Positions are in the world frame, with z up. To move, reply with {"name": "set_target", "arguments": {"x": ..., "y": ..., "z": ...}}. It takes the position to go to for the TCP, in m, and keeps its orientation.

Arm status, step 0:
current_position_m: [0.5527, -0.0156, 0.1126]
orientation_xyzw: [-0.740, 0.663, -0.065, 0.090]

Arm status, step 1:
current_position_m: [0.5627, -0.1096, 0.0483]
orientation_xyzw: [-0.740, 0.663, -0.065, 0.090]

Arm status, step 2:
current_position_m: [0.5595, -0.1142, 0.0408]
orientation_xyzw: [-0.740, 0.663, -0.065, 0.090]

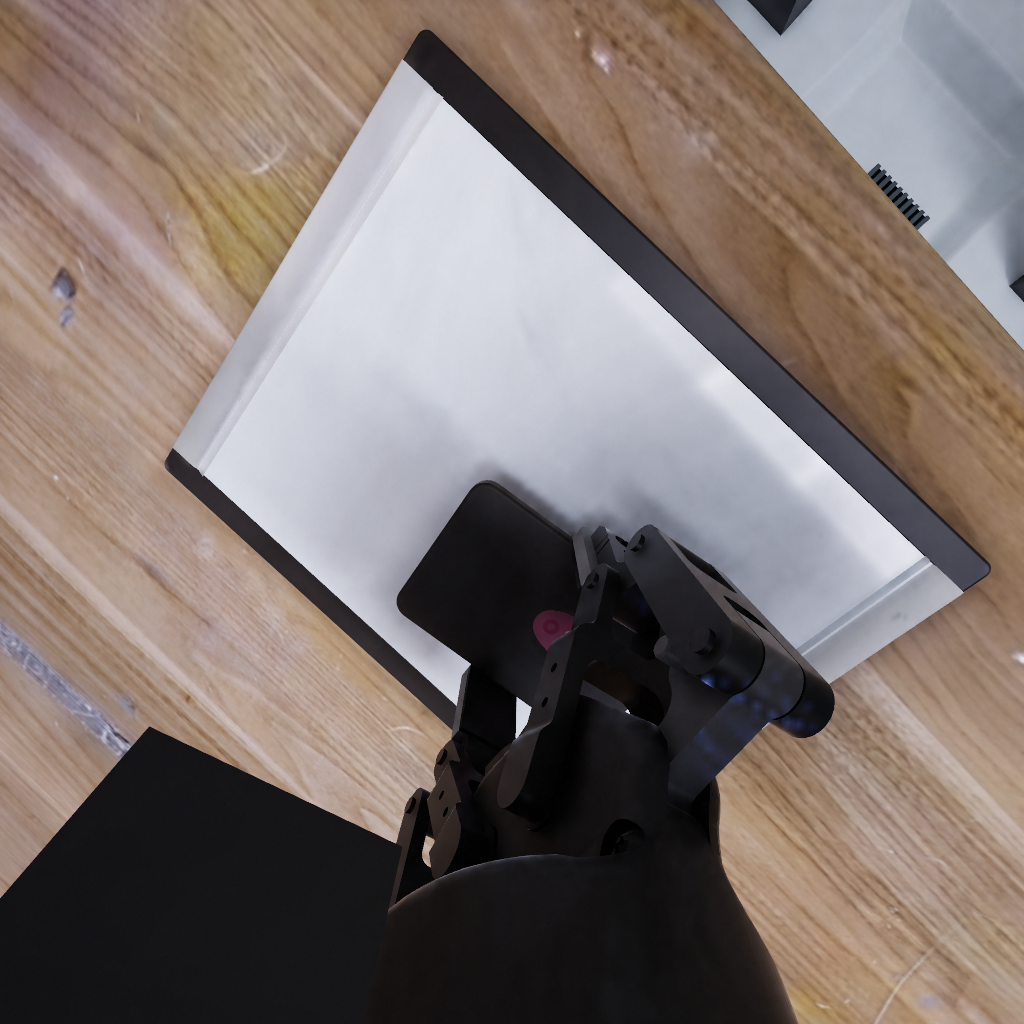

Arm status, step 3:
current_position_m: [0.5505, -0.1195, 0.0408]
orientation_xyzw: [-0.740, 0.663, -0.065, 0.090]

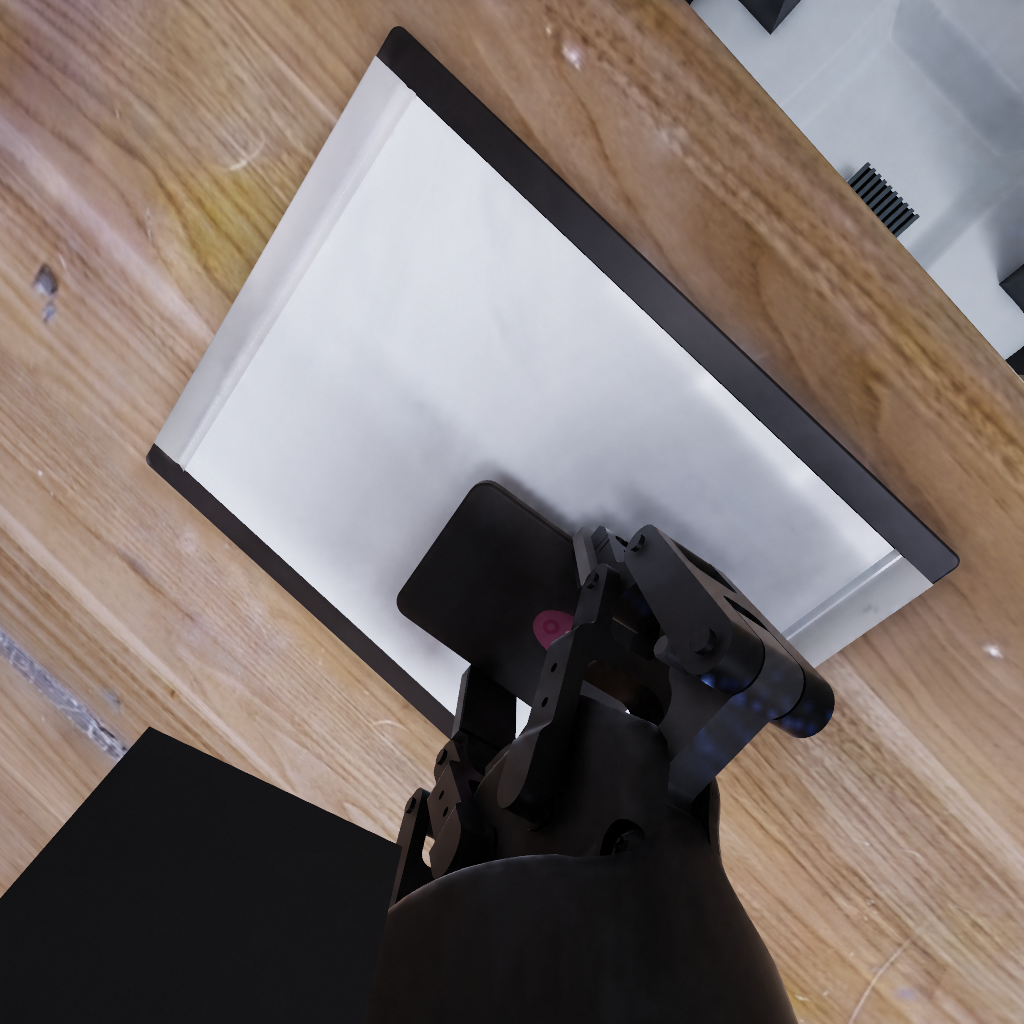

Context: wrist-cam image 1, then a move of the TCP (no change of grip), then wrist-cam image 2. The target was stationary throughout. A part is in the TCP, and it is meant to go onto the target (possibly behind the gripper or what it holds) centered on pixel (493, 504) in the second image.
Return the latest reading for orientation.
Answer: [-0.740, 0.663, -0.065, 0.090]
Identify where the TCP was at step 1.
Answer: [0.5627, -0.1096, 0.0483]
